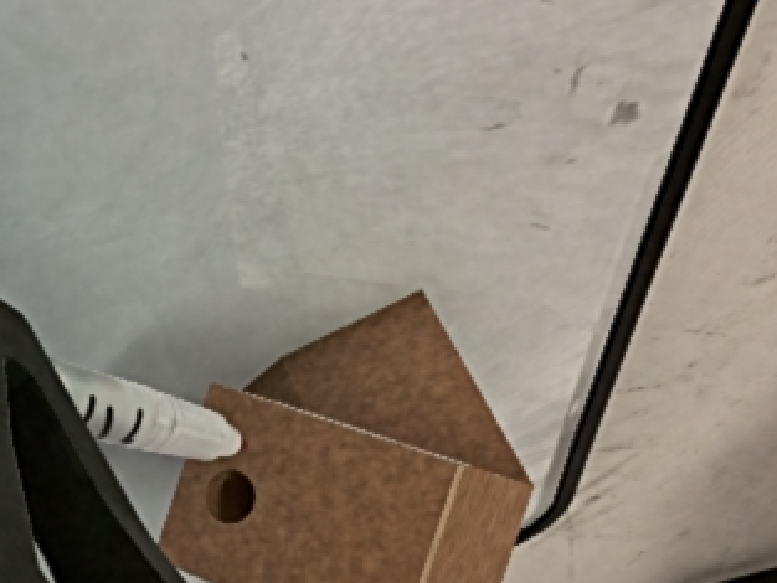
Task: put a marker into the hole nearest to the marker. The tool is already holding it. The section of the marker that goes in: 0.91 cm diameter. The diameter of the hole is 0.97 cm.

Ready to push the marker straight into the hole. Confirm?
No. Shift the marker 9 mm toward the bottom of the picture and 7 mm further from the camera. Then push it straight in.
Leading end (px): [244, 445]
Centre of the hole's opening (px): [230, 496]
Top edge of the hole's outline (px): [235, 469]
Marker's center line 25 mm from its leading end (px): [177, 428]
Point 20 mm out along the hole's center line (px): [178, 488]
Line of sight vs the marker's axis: 24°
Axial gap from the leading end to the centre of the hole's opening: 13 mm
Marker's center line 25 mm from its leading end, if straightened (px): [175, 429]
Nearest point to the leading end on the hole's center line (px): [198, 491]
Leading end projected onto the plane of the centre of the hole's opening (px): [274, 452]
